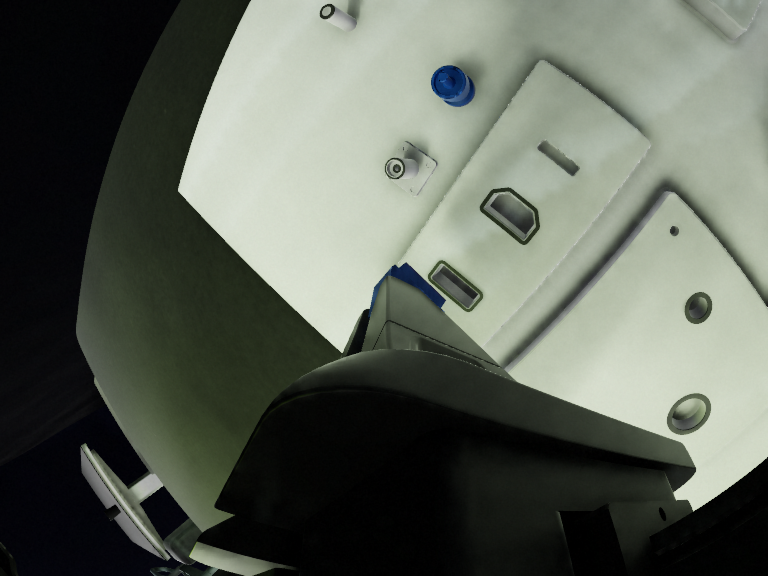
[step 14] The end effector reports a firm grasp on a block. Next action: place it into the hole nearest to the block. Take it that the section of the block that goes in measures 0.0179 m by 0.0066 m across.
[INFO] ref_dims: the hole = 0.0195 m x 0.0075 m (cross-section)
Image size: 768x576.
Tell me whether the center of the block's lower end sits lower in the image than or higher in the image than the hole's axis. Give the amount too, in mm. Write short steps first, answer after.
Leading end at (420, 287), hole at (455, 286)
Gap along the axis ≈ 29.1 mm
Pushed straight in, it lands at (445, 266)
Its miss has a component of 18.5 px up in the image
Scale that way ≈ 2.41 px/mm
Offset = 18.5 / 2.41 = 7.7 mm
Final answer: 7.7 mm higher
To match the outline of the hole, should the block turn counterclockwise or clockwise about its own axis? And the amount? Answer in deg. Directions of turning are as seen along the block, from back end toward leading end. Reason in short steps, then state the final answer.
Across its leading end, its midline runs from (400, 268) to (439, 306)
Matched to the hole, that would run from (398, 270) to (441, 304)
So it's rolled about 6° clockwise
Final answer: 6 degrees counterclockwise
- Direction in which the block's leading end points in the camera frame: [0.40, -0.34, 0.85]
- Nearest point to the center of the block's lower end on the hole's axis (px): (432, 311)
